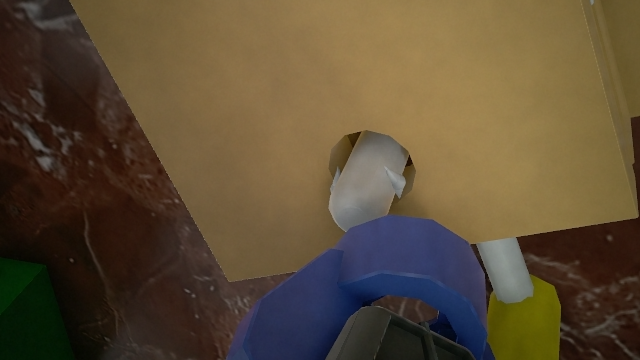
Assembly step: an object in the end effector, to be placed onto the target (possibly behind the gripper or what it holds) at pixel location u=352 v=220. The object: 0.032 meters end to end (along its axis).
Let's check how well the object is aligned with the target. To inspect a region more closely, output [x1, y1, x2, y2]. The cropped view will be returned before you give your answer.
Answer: [270, 70, 560, 360]
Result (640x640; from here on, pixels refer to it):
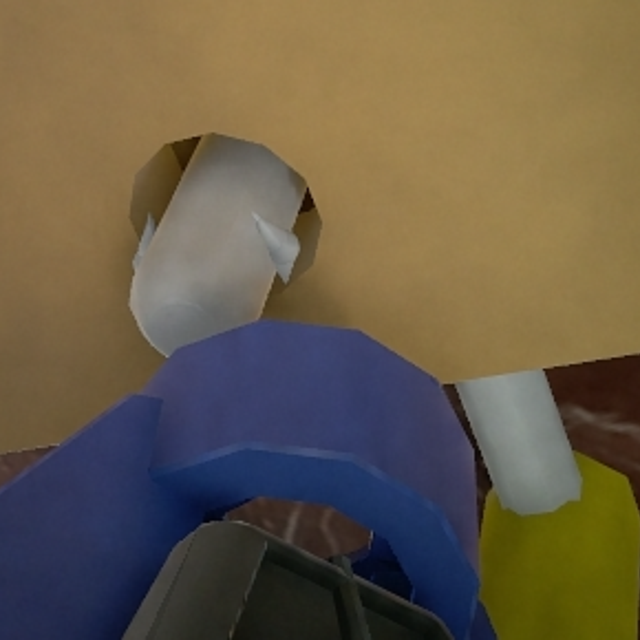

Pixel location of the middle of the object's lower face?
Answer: (294, 460)

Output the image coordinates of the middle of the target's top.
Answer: (182, 333)

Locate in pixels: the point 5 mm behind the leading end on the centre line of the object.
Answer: (289, 513)

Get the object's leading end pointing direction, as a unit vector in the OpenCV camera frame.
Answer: [0.15, -0.52, 0.84]

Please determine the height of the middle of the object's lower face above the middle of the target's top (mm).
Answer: 11.3 mm

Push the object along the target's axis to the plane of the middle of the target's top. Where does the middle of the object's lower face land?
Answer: (326, 352)

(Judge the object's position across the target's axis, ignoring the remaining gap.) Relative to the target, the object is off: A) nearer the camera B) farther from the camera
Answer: A

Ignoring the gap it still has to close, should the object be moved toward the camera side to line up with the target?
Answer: No

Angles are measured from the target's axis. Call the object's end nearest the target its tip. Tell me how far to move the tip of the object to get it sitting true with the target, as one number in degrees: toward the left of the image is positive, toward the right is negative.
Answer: -6.7°

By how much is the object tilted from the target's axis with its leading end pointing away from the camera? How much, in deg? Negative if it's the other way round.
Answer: 4.2

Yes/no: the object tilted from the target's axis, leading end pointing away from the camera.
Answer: yes

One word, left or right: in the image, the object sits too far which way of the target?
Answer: right

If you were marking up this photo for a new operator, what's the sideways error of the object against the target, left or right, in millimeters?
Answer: Right, 9.6 mm
